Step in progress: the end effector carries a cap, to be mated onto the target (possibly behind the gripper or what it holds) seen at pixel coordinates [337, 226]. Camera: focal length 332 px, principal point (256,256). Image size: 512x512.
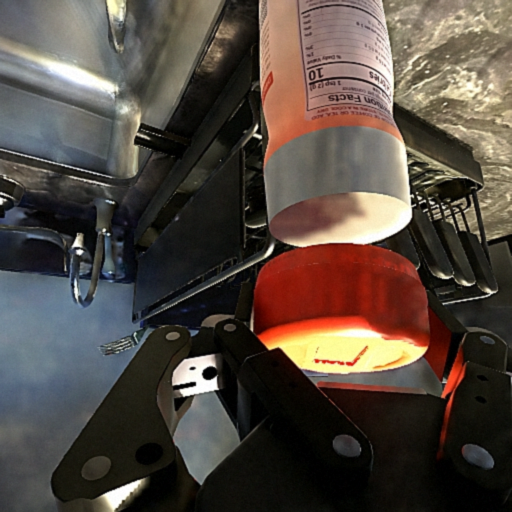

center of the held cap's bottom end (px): (333,283)
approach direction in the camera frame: [-0.01, -0.95, 0.32]
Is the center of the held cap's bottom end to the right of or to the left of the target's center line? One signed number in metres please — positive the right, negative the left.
-0.0039
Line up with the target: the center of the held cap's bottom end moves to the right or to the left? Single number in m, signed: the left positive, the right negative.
-0.0039
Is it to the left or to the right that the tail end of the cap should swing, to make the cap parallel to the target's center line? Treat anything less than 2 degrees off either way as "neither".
neither
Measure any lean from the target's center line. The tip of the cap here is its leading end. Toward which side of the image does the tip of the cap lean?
Right
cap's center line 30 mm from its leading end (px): (336,347)
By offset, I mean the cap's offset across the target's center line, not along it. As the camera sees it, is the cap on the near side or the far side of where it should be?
the far side
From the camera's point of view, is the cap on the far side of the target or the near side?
The far side
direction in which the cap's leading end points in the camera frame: [0.07, -0.86, 0.50]
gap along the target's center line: 0.0276 m
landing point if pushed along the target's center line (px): (329,229)
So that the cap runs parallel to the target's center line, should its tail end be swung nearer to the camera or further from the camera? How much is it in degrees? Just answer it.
further, 13 degrees
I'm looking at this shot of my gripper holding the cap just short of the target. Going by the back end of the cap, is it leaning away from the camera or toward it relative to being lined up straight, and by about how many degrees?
Toward the camera, 13°
